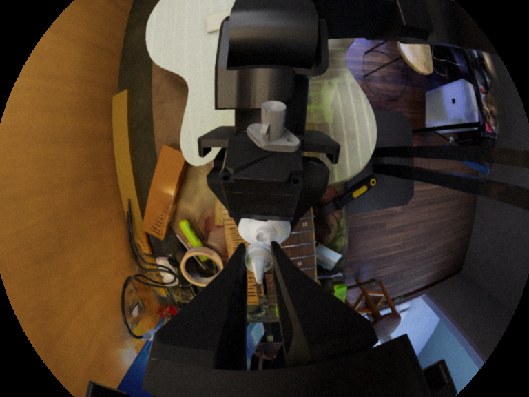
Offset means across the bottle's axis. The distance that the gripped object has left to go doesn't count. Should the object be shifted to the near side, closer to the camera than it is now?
No
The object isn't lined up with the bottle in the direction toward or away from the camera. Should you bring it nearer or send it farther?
Farther
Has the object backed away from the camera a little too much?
No
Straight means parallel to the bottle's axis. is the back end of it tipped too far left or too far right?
right
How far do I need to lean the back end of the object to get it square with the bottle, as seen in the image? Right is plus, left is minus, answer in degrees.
-4°
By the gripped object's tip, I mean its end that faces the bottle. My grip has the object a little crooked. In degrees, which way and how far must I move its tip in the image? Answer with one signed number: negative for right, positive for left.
-4°
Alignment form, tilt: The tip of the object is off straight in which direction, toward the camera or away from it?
The tip is off straight by 9° away from the camera.
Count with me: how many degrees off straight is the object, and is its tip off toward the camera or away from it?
9 degrees, away from the camera.
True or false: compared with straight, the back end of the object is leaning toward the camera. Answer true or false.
true
